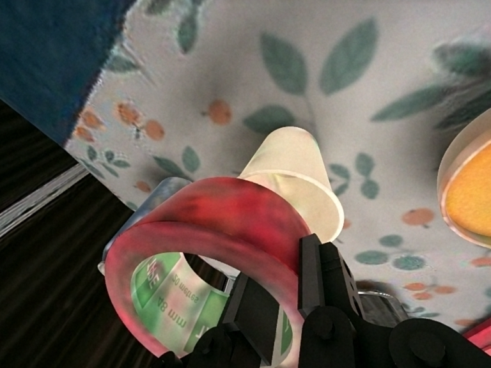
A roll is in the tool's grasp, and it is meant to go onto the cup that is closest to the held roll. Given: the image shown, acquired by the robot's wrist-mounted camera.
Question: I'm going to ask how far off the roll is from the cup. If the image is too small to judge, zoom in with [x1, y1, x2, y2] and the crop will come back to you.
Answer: [100, 60, 390, 350]
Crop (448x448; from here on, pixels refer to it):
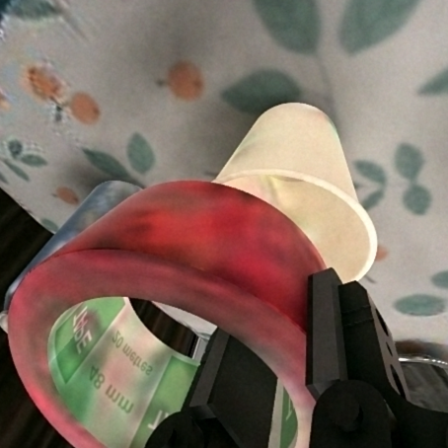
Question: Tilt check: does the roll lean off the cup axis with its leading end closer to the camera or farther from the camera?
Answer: farther
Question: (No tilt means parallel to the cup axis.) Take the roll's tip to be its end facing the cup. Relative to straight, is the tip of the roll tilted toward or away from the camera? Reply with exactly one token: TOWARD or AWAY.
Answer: AWAY
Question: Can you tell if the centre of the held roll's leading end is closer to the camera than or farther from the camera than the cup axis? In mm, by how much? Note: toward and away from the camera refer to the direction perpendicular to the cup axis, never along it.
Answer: 21.3 mm farther
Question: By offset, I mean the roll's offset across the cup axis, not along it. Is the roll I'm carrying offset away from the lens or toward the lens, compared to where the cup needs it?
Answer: It's offset away from the lens.
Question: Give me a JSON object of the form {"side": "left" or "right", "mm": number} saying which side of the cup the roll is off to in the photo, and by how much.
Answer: {"side": "left", "mm": 22.4}
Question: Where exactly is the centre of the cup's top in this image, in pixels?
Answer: [274, 246]
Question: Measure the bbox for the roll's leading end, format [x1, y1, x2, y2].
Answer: [95, 180, 335, 388]
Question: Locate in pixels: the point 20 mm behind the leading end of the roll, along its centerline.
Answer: [189, 334]
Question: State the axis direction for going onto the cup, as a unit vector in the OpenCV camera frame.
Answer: [0.25, -0.63, 0.73]
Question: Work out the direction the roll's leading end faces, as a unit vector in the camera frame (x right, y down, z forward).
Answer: [0.25, -0.36, 0.90]
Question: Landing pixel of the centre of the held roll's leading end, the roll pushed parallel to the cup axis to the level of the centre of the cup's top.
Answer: [218, 261]
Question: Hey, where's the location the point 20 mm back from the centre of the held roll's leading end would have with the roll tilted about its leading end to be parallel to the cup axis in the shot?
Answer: [190, 344]
